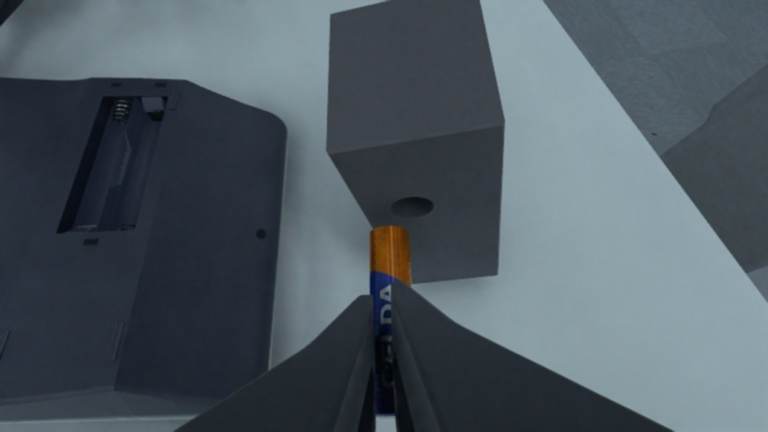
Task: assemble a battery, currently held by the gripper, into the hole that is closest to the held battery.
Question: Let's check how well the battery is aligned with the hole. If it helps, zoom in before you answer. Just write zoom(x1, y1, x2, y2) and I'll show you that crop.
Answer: zoom(310, 150, 460, 300)
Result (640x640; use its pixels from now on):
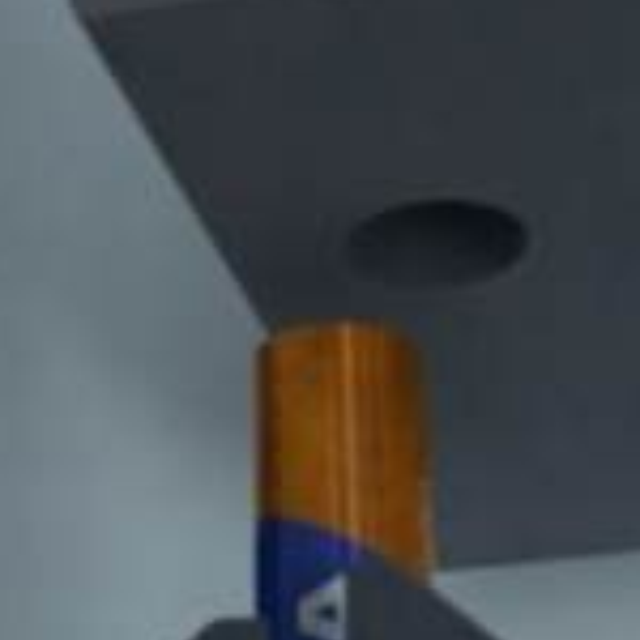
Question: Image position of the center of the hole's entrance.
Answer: (435, 246)
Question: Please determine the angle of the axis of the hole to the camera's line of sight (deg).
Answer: 62°
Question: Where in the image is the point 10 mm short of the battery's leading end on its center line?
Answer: (341, 493)
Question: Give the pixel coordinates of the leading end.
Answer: (336, 338)
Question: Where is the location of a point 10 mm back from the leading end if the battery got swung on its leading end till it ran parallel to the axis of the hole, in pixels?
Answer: (343, 493)
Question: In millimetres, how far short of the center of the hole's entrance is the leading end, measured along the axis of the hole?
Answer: 5 mm
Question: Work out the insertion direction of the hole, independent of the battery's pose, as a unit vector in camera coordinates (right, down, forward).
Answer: [-0.04, -0.89, 0.45]
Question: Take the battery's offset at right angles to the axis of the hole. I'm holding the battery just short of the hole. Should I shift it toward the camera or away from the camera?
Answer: I should shift it toward the camera.
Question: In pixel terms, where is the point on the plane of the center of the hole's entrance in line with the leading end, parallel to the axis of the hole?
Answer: (332, 264)
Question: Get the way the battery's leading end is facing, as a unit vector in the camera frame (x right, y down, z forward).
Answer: [-0.02, -0.89, 0.45]
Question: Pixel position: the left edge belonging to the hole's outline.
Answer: (341, 251)
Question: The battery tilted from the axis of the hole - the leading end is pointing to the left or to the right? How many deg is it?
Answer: right, 1°
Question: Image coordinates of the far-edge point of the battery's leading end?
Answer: (340, 372)
